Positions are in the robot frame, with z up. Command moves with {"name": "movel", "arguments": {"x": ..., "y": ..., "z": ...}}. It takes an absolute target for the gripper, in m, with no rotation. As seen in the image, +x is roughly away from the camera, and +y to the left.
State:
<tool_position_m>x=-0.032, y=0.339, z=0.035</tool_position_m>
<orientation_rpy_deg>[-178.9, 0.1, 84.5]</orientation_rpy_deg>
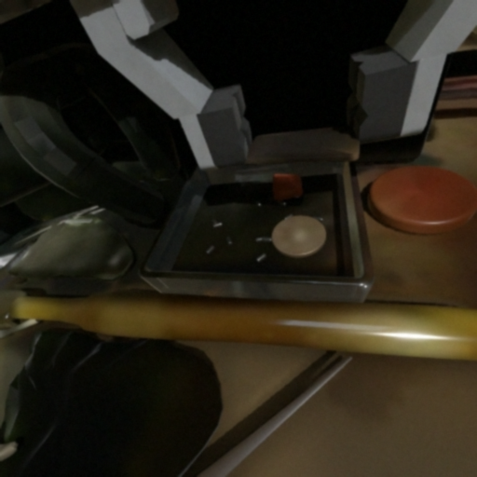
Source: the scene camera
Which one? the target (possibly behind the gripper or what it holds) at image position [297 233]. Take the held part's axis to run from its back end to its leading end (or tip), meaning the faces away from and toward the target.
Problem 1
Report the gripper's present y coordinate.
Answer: 0.339 m
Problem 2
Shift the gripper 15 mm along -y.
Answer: {"name": "movel", "arguments": {"x": -0.032, "y": 0.324, "z": 0.035}}
